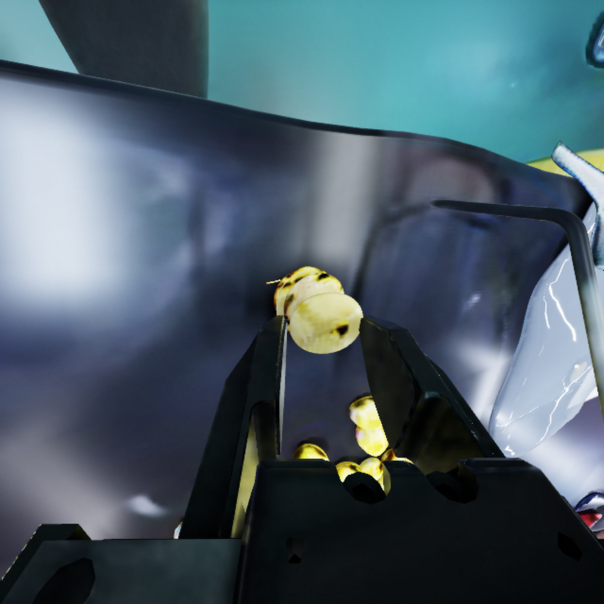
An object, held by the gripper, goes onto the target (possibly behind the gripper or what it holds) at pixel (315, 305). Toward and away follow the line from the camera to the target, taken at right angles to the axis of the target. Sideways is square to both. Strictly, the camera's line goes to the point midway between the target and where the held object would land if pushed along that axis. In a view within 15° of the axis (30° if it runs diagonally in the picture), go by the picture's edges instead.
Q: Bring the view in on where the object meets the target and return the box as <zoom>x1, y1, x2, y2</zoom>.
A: <zoom>250, 250, 390, 390</zoom>
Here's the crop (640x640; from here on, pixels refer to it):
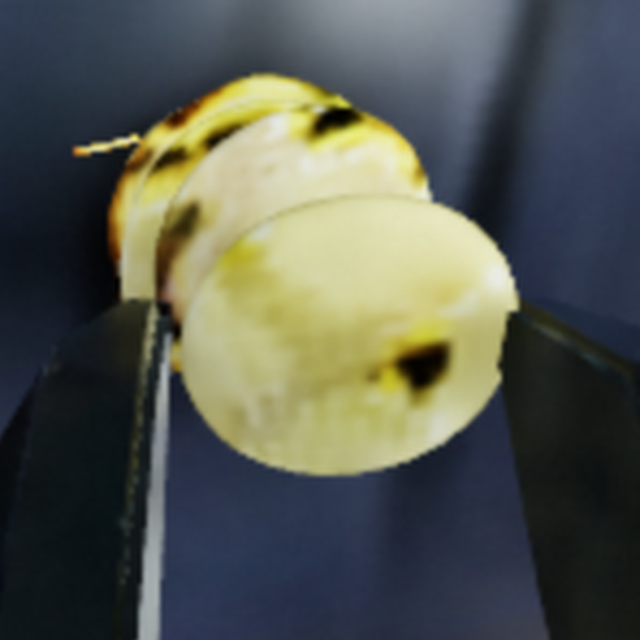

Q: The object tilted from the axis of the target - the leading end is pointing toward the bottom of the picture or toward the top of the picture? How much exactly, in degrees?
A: 17 degrees up

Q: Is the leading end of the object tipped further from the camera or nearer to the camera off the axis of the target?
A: further

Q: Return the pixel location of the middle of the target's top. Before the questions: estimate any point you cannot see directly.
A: (301, 253)

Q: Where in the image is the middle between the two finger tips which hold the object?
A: (343, 316)

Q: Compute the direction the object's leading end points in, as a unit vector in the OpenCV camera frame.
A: [-0.12, -0.52, 0.85]

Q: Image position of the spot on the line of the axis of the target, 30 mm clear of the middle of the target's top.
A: (445, 379)

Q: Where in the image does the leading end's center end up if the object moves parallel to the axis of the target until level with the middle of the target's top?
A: (283, 270)
